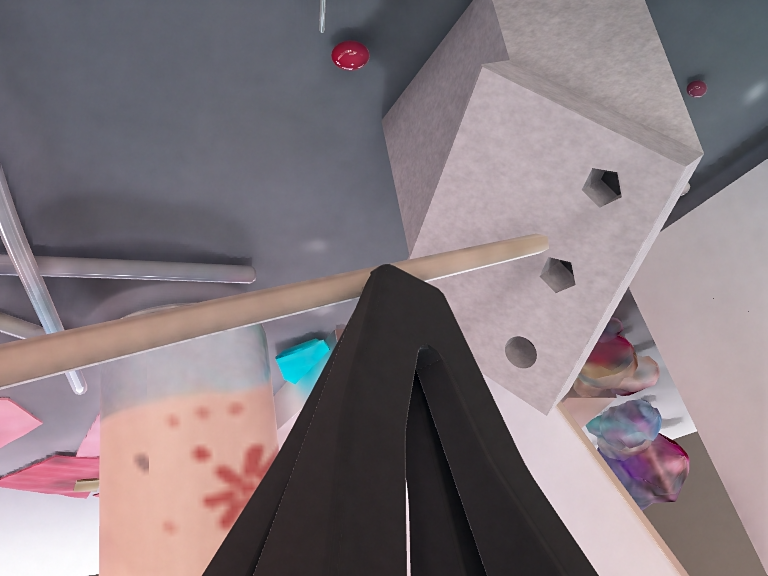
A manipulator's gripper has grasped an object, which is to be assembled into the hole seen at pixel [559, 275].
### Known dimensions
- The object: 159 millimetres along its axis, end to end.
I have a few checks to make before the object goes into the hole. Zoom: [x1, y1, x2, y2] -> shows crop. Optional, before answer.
[460, 130, 650, 320]
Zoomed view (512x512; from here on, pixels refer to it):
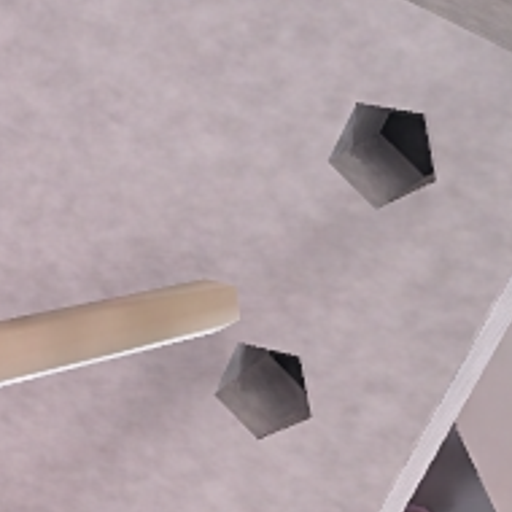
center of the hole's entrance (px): [268, 392]
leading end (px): [227, 304]
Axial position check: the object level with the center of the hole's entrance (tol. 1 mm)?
no
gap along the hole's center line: 9 mm
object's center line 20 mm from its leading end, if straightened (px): [129, 368]
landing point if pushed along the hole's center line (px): [264, 280]
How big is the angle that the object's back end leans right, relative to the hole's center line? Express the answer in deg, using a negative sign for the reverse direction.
-5
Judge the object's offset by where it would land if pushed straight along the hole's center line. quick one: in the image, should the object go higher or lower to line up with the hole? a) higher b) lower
b
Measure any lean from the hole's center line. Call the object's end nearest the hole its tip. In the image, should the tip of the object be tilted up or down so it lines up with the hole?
up
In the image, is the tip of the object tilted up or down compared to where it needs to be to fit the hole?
down
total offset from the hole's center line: 10 mm
